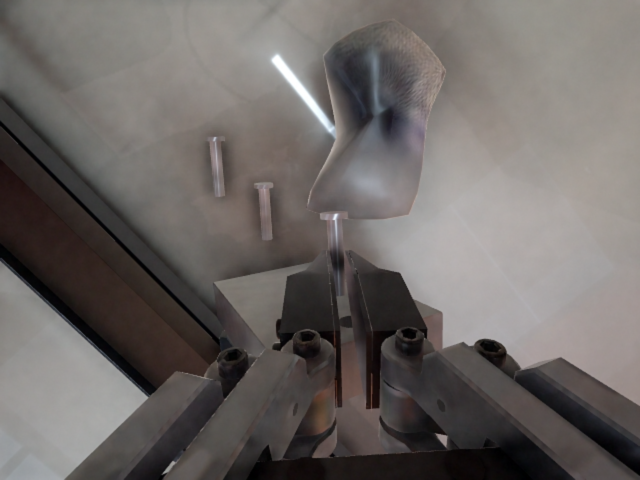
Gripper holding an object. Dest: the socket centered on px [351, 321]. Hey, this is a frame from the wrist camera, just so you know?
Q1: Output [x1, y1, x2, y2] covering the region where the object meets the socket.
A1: [280, 200, 430, 350]
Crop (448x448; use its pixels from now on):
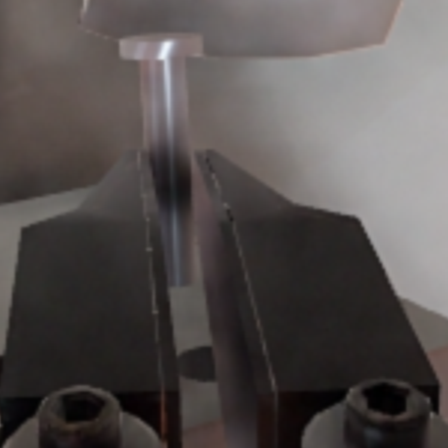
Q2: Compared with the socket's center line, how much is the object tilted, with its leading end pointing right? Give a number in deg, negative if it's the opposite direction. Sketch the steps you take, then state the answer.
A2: Leading end at (176, 280)
30 mm back along its center line: (160, 37)
If it were straight, that would be at (161, 39)
The difference has a component of 1.4 px left
At about 8.49 px/mm, that's 1.4 / 8.49 = 0.2 mm
Its rear end leans asin(0.2 / 30) = 0° that way
=> 0
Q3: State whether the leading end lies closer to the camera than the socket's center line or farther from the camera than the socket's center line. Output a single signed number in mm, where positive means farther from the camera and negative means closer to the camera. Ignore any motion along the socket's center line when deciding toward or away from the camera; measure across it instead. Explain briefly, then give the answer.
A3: Leading end at (176, 280), socket at (213, 363)
Gap along the axis ≈ 6.7 mm
Pushed straight in, it lands at (179, 331)
Its miss has a component of 32.9 px farther from the camera
Scale that way ≈ 3.48 px/mm
Offset = 32.9 / 3.48 = 9.5 mm
=> 9.5
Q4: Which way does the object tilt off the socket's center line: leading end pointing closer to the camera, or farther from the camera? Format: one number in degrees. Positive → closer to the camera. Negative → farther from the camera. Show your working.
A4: If it were straight, the object would be seen about 69° from end-on
It's seen about 72° from end-on
Its rear end leans 72 - 69 = 3° farther from the camera, so its leading end points closer to the camera
=> 3
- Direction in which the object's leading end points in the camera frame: [0.07, 0.98, 0.16]
